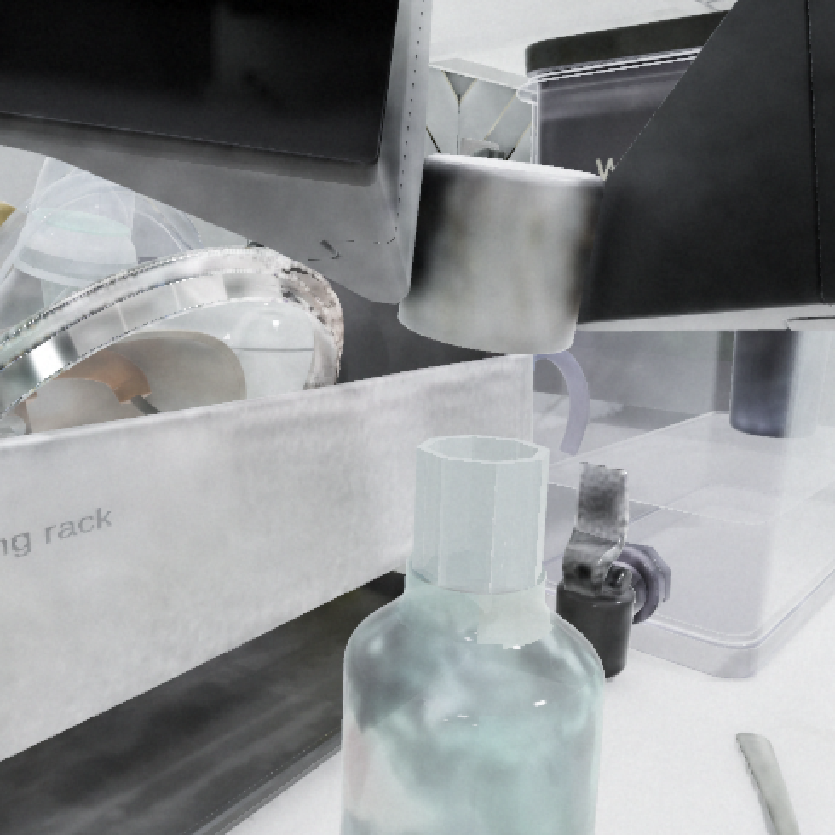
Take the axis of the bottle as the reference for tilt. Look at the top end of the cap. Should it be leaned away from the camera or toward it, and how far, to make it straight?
Away from the camera, 8.8 degrees
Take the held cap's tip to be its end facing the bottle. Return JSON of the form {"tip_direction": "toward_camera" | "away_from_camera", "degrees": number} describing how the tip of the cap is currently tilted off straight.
{"tip_direction": "away_from_camera", "degrees": 8.8}
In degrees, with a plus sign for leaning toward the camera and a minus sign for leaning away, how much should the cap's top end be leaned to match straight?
-8.8°
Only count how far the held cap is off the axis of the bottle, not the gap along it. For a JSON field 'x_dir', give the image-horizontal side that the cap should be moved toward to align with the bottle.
right
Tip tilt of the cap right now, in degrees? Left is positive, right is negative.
+7.3°
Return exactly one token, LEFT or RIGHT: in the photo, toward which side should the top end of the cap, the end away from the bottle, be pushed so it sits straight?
LEFT
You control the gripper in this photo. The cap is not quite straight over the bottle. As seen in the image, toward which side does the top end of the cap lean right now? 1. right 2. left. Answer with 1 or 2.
1
